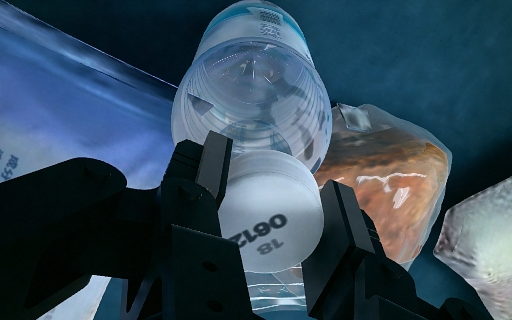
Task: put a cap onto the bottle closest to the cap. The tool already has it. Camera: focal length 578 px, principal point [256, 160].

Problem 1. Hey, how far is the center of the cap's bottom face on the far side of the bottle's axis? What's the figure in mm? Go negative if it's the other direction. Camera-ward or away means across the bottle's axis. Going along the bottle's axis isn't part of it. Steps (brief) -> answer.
Leading end at [264, 197], bottle at [250, 180]
Gap along the axis ≈ 4.6 mm
Pushed straight on, it lands at [264, 190]
Its miss has a component of 9.2 px to the far side
Scale that way ≈ 3.1 px/mm
Offset = 9.2 / 3.1 = 3.0 mm
Answer: +3.0
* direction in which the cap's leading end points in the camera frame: [0.01, -0.41, 0.91]
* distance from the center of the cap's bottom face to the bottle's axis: 5.0 mm
